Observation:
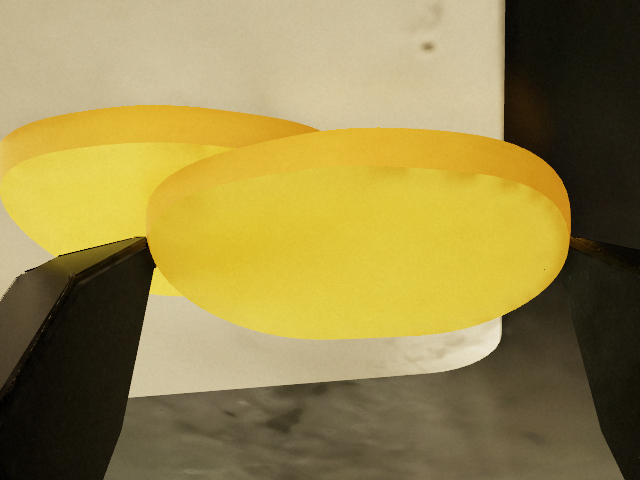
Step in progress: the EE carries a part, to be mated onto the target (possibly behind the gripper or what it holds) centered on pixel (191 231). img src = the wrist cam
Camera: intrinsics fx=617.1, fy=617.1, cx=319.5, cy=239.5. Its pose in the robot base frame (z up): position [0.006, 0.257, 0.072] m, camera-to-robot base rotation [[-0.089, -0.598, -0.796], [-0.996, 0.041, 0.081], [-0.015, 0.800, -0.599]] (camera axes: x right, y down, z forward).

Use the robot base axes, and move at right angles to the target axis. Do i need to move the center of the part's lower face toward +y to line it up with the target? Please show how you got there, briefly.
Move to the right ≈ -29.0 mm, along [-0.19, -0.98, 0.00]
Move further from the camera ≈ 2.5 mm, along [-0.98, 0.19, 0.00]
y: -29.0 × -0.98 + 2.5 × 0.19 = 28.9 mm
So: Yes

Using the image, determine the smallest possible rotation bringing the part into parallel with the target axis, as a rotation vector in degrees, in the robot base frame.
[-1, -1, 0]

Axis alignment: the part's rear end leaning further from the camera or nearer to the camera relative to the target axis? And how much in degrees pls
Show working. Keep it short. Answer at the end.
If it were straight, the part would be seen about 53° from end-on
It's seen about 52° from end-on
Its rear end leans 53 - 52 = 1° nearer to the camera, so its leading end points further from the camera
So: Nearer, 1°

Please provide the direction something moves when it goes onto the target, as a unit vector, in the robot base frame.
[0.00, 0.00, -1.00]

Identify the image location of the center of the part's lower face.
(356, 240)

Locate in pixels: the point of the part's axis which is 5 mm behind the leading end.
(357, 263)

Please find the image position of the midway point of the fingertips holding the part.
(355, 248)

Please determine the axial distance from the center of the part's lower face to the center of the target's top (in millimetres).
1.1 mm

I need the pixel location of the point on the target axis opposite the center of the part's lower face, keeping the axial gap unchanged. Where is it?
(190, 236)

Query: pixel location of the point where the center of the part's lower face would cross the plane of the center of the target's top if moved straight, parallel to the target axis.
(356, 235)
